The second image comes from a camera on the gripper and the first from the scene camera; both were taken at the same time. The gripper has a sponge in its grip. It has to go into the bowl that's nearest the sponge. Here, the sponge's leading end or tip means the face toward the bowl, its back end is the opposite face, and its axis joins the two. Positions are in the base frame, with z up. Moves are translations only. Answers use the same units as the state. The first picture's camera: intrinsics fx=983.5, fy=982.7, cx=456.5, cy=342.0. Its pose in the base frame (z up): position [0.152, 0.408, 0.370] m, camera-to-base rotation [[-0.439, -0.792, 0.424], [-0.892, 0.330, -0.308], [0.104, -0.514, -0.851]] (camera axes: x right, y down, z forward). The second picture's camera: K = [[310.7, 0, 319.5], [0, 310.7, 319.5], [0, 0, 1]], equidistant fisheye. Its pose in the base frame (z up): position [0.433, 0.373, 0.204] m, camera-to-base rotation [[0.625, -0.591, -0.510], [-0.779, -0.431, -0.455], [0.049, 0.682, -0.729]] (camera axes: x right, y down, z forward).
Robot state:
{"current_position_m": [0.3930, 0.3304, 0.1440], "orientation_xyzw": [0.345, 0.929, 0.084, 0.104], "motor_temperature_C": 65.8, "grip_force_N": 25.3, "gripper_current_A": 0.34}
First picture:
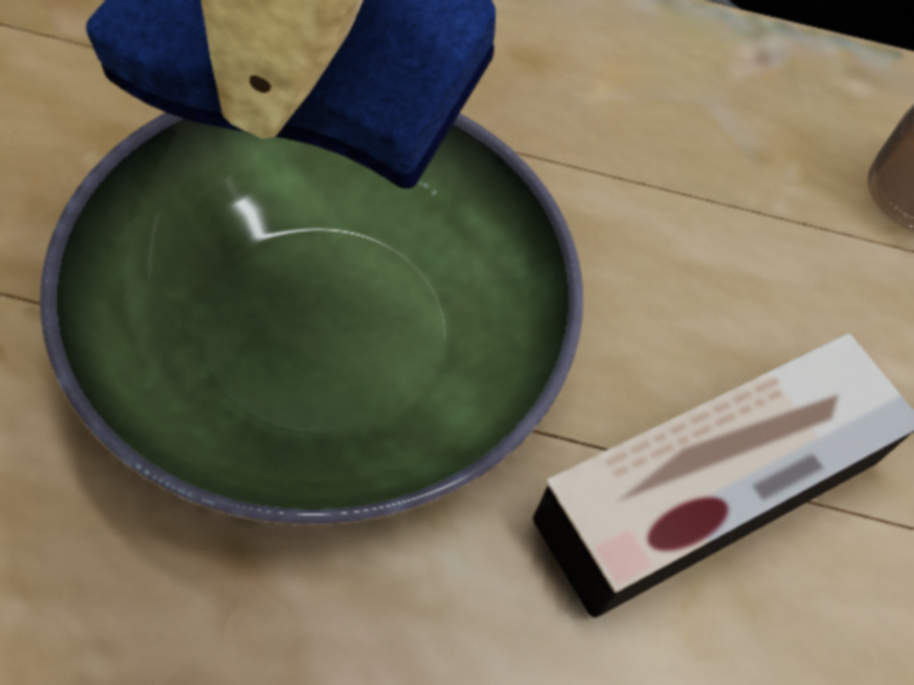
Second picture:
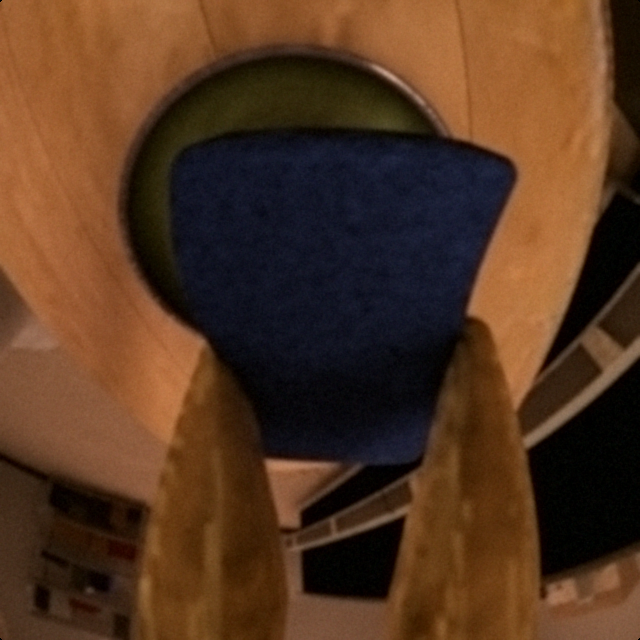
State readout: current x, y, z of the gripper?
[0.3930, 0.3304, 0.1440]
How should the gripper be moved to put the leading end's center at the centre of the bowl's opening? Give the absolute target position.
[0.3685, 0.3346, 0.0615]
